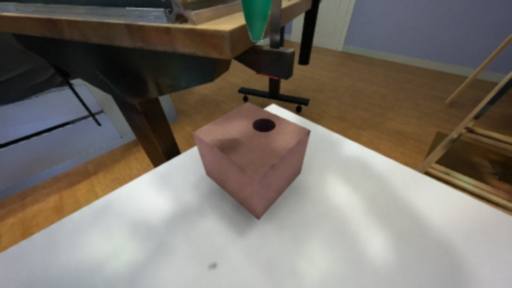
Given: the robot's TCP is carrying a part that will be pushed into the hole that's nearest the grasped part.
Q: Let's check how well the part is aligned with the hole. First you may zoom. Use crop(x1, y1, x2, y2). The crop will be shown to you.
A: crop(160, 0, 370, 210)
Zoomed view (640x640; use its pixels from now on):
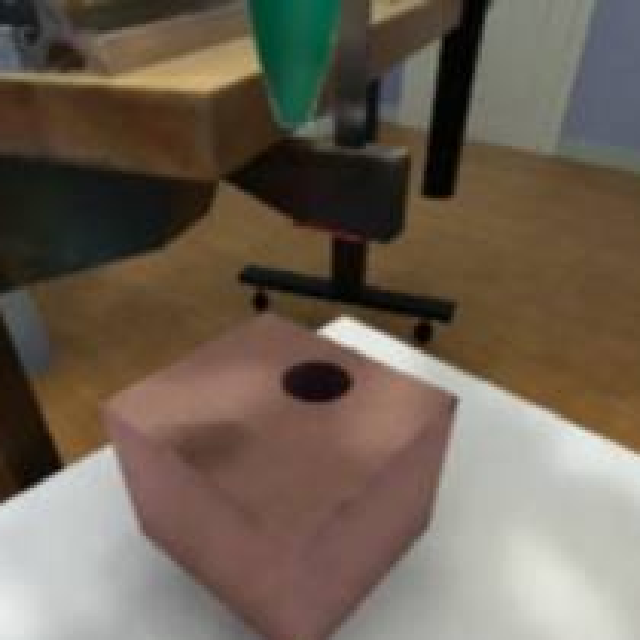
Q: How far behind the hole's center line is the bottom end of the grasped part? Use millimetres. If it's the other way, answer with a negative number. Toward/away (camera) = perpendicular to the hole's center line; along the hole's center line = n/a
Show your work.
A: Lower end at [294, 127], hole at [316, 381]
Gap along the axis ≈ 34.8 mm
Pushed straight in, it lands at [297, 392]
Its miss has a component of 11.7 px toward the viewer
Scale that way ≈ 4.05 px/mm
Offset = 11.7 / 4.05 = 2.9 mm
=> -2.9
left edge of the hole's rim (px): [281, 381]
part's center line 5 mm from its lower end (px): [294, 69]
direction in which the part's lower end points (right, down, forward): [0.00, 0.81, 0.58]
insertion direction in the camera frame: [0.02, 0.74, 0.67]
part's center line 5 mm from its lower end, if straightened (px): [293, 69]
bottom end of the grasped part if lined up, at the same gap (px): [320, 120]
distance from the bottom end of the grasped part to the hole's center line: 4.0 mm
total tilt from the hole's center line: 7 degrees
